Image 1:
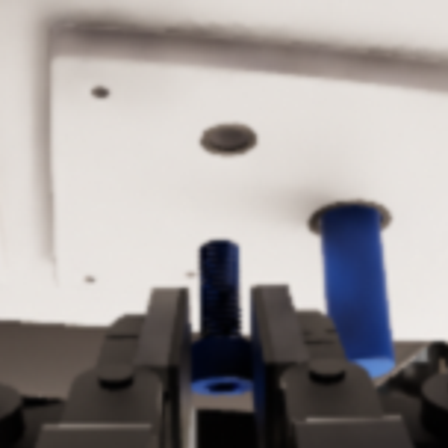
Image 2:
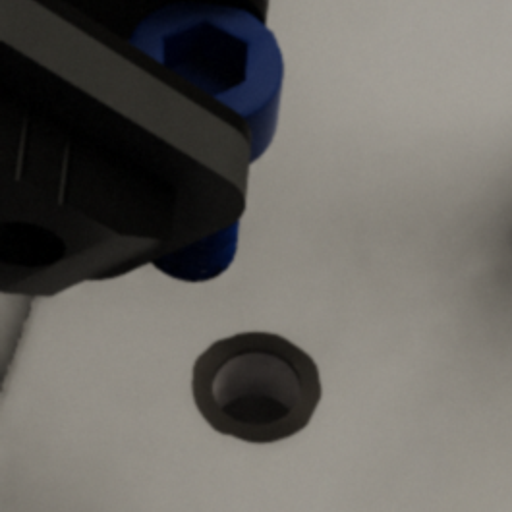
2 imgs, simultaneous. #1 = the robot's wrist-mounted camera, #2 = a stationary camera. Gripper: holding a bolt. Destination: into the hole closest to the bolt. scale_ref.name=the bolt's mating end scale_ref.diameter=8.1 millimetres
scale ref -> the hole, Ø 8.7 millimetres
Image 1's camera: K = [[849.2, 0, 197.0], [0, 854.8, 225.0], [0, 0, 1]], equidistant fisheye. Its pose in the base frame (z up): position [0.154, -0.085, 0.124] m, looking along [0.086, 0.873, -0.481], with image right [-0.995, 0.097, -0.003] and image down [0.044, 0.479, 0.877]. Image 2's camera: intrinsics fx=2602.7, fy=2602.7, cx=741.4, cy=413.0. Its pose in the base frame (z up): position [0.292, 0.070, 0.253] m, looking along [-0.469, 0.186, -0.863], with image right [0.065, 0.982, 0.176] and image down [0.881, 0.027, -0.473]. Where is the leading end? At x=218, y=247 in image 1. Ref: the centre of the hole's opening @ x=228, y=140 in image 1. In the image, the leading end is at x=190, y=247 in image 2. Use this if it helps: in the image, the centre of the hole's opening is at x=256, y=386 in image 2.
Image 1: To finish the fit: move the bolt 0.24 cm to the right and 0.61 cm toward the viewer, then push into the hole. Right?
No. That move goes the wrong way. Tilt the bolt's back end 3° toward the viewer, pivoting on its leading end. Move the bolt 0.24 cm to the right and 0.61 cm away from the viewer. Then push it straight in.
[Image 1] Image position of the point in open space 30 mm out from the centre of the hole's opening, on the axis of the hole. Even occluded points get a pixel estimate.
x=231, y=263
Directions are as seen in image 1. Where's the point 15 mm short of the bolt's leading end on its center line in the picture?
x=220, y=319
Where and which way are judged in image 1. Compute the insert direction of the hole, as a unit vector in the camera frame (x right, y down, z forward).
[0.00, -0.88, 0.48]
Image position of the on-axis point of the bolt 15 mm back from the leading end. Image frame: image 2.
x=197, y=153
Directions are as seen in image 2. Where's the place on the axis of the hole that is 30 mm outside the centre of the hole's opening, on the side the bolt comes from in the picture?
x=261, y=227
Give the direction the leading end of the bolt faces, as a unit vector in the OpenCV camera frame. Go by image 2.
[-0.22, 0.48, 0.85]
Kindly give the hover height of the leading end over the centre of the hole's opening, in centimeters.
2.95
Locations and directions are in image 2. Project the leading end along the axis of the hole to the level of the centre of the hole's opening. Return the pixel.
x=192, y=402
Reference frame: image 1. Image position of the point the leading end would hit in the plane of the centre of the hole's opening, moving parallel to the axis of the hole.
x=217, y=124
